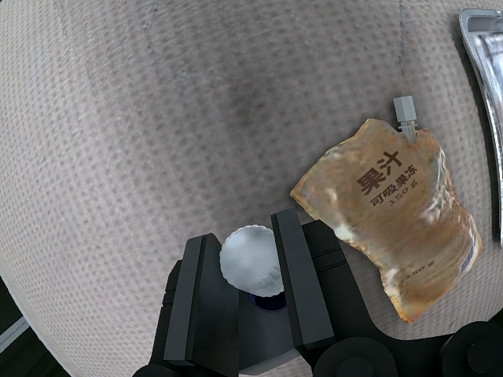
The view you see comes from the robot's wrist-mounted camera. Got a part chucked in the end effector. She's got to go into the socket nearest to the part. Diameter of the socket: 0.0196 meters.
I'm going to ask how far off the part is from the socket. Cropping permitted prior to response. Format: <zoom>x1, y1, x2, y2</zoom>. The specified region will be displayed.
<zoom>200, 200, 340, 340</zoom>
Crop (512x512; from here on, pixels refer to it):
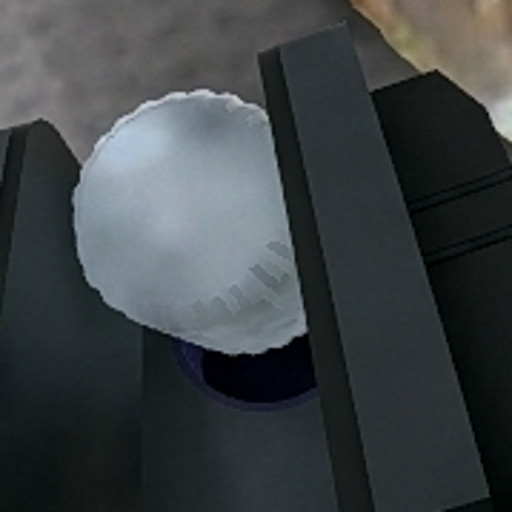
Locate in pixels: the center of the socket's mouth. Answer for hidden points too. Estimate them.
[266, 318]
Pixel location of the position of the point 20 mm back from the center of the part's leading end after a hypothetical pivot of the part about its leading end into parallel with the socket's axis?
[204, 142]
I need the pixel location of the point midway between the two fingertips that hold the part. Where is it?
[195, 227]
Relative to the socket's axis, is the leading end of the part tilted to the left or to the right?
right
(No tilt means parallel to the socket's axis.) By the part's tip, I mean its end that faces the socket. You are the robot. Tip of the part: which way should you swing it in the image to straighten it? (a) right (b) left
b
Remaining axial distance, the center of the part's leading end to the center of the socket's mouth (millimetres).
15 mm
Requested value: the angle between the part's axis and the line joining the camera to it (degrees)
19°
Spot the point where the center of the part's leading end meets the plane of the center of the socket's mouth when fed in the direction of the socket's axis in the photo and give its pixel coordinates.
[269, 316]
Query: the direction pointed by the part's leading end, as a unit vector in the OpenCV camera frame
[0.31, 0.51, 0.80]
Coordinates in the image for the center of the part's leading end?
[247, 257]
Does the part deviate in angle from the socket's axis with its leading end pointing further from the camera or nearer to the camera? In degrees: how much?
further, 11°
